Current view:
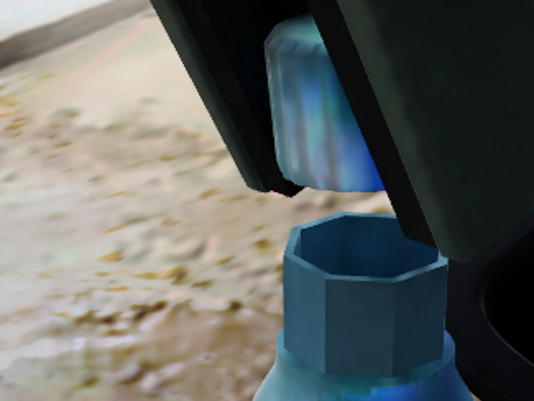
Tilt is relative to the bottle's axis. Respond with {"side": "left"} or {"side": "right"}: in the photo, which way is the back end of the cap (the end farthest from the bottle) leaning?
{"side": "left"}
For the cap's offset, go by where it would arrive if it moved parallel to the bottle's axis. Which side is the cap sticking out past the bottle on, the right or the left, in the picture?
right
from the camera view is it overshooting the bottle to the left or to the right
to the right
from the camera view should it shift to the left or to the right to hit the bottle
to the left
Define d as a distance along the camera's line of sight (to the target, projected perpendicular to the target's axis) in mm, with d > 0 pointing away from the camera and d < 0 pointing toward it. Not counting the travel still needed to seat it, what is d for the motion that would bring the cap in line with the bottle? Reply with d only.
10.1
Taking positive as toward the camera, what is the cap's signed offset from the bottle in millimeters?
+10.1 mm
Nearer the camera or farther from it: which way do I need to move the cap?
Farther from it.
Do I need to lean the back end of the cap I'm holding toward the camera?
Yes.
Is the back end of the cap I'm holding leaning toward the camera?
No.
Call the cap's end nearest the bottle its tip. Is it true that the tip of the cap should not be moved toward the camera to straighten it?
Yes
